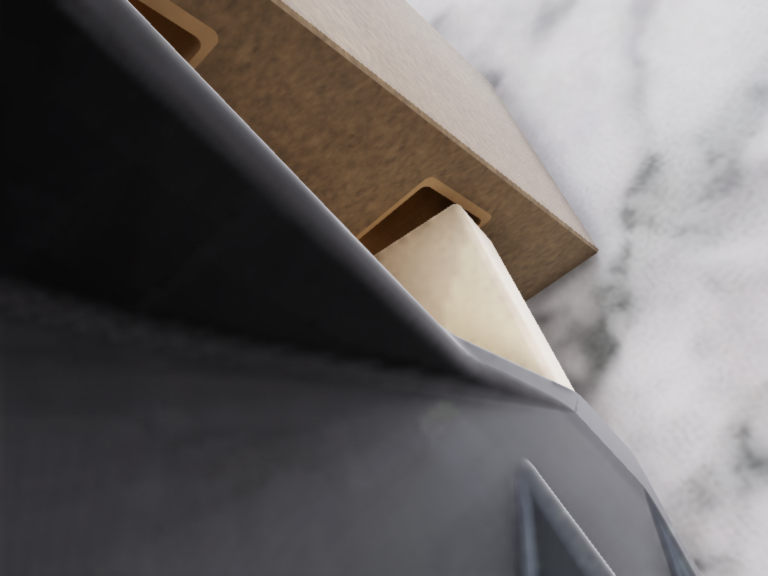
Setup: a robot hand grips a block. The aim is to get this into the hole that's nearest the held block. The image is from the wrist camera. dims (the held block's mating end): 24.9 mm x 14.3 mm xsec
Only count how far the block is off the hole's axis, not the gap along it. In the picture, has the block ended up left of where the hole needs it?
No

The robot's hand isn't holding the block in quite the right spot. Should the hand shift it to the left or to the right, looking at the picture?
It should shift it to the left.

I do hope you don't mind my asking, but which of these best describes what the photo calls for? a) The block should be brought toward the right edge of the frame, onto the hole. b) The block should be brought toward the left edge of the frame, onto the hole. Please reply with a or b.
b

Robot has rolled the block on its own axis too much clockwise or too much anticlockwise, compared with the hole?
clockwise

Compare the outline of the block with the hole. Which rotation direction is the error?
Clockwise

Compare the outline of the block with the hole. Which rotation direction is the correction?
Counterclockwise
